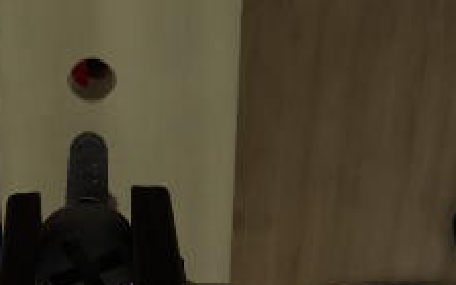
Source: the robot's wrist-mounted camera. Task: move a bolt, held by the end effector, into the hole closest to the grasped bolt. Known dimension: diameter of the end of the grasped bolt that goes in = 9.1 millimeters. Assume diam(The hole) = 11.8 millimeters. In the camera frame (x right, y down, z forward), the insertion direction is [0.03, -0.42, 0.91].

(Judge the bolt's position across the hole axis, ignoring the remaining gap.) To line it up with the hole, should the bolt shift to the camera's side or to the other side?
the other side
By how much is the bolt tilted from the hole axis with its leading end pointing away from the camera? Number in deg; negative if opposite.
-2.7
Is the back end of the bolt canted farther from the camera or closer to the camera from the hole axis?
farther
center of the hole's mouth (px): (91, 80)
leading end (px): (88, 141)
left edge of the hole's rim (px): (69, 79)
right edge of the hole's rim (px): (113, 80)
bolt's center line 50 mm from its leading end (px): (86, 269)
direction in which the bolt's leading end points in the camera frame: [0.03, -0.46, 0.89]
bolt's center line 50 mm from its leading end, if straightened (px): (85, 259)
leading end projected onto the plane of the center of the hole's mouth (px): (90, 74)
